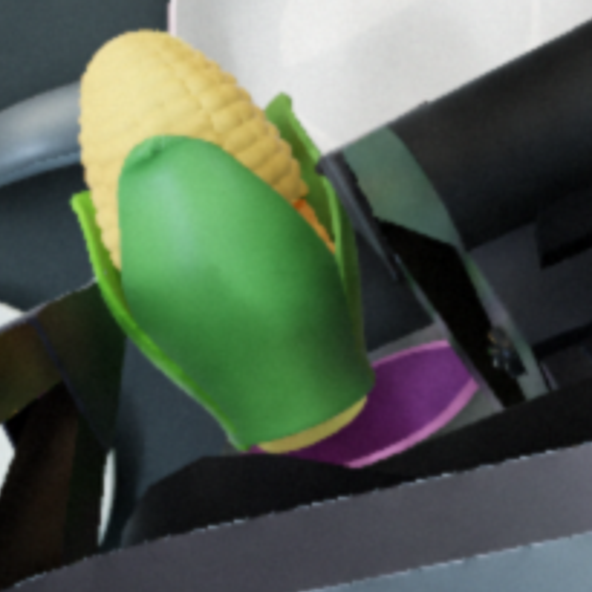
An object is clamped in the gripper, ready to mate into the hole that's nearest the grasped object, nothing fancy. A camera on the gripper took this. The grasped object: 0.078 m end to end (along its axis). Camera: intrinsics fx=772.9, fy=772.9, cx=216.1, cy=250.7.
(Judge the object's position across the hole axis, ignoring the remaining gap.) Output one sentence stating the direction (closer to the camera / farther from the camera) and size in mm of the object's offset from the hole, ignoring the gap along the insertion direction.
The object is 3.0 mm closer to the camera.

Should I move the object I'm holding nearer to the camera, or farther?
I should move it farther.

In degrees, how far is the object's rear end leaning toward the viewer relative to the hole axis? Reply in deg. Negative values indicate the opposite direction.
3

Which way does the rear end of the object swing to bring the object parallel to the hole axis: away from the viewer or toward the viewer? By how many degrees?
3° away
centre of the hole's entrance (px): [363, 406]
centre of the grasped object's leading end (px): [312, 419]
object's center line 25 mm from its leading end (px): [253, 302]
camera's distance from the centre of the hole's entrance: 15.3 cm
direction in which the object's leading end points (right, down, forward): [0.45, 0.89, 0.11]
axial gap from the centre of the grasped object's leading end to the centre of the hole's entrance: 3.0 mm
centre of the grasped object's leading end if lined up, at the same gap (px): [356, 392]
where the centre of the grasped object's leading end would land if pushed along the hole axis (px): [319, 433]
